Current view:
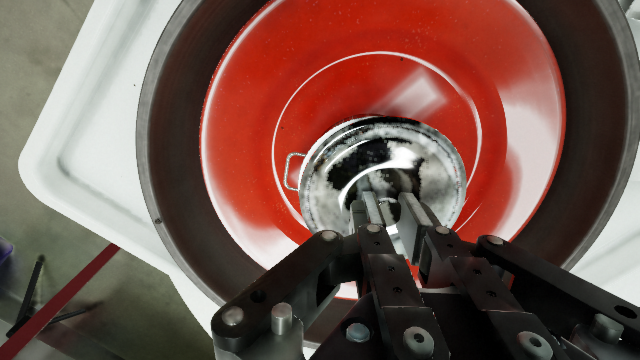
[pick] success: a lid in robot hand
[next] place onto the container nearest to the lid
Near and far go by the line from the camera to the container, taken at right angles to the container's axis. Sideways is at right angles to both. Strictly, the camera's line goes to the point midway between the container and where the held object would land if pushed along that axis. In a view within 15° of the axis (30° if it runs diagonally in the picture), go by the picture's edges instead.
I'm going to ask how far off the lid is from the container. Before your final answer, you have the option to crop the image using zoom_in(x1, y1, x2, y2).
zoom_in(260, 0, 580, 320)
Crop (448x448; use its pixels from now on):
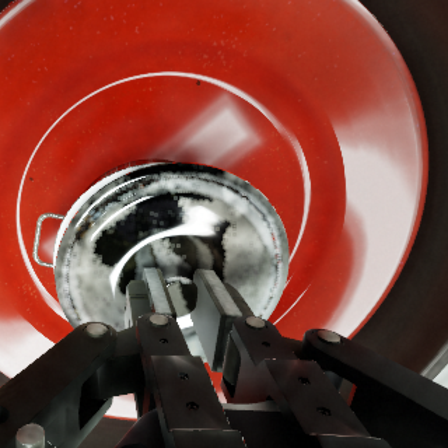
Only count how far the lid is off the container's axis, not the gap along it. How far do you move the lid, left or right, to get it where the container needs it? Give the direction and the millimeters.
4.7 mm left
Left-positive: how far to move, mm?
4.7 mm
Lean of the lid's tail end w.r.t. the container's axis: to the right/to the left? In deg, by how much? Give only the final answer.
0°
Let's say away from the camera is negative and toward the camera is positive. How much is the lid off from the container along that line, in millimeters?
+7.4 mm
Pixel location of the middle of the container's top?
(154, 264)
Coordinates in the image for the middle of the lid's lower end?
(169, 276)
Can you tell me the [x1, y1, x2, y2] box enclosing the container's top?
[52, 162, 258, 346]
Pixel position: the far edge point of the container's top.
(180, 342)
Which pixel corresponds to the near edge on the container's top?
(123, 168)
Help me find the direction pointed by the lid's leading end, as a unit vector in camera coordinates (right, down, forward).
[0.02, -0.42, 0.91]
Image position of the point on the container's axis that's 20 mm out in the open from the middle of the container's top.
(160, 284)
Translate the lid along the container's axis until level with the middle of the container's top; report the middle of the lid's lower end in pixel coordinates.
(159, 248)
